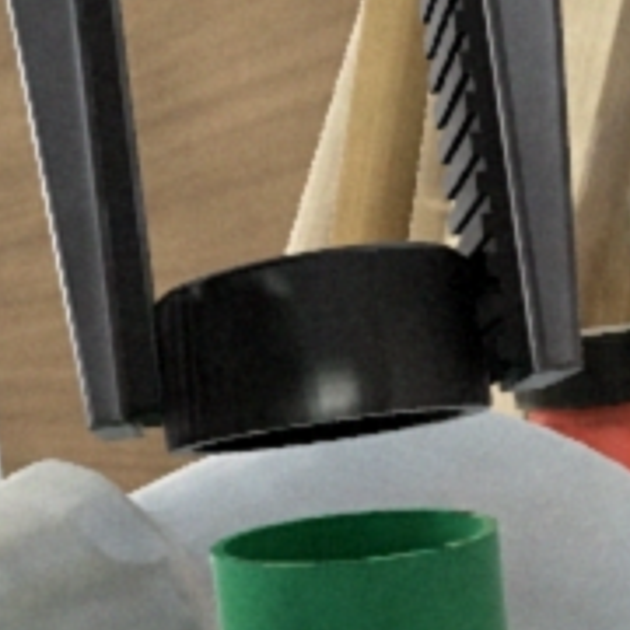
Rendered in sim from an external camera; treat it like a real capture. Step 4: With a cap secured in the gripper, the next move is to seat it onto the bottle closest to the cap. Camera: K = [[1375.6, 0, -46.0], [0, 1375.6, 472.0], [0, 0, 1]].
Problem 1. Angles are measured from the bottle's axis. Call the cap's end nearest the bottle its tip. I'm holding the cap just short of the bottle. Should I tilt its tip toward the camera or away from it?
Away from the camera.

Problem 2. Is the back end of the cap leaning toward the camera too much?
No
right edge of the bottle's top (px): (499, 520)
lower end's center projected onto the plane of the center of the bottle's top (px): (334, 510)
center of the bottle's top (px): (350, 535)
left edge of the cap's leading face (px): (167, 455)

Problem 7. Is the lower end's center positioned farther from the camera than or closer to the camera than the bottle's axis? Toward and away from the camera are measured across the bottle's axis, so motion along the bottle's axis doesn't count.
farther
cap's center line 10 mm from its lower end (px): (312, 345)
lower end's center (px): (325, 432)
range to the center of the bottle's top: 14.5 cm
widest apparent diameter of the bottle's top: 290 px
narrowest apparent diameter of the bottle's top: 51 px
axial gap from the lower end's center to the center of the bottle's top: 8.9 mm

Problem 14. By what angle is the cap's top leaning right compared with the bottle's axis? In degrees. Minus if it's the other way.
-2

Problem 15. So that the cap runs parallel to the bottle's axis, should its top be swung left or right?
right
